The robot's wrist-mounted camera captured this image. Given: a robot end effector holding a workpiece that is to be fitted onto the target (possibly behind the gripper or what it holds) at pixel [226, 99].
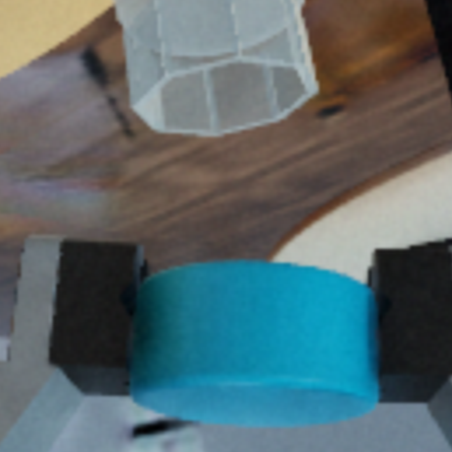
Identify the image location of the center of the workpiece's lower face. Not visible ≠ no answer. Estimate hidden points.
(256, 295)
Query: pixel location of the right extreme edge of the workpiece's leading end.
(377, 296)
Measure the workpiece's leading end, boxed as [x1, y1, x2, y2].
[137, 256, 377, 327]
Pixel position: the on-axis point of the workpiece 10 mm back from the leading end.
(254, 370)
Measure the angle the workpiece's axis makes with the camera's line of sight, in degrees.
73
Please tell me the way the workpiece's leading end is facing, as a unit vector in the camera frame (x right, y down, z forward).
[0.01, -0.83, 0.56]
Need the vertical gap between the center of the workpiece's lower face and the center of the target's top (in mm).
26.3
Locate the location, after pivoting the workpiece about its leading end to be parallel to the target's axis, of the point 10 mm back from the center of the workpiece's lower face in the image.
(270, 370)
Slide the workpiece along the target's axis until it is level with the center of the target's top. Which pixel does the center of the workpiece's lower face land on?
(225, 111)
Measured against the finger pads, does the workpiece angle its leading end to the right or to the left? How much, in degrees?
0°
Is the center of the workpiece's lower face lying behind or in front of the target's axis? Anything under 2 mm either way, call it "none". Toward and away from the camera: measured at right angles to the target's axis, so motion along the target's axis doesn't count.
Behind
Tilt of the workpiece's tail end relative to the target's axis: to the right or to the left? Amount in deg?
11° left
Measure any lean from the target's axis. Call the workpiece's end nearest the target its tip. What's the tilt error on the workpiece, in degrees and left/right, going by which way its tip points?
11° right
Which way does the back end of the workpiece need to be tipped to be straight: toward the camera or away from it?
The back end needs to be tipped away from the camera.
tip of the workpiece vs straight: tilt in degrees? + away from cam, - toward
+6°
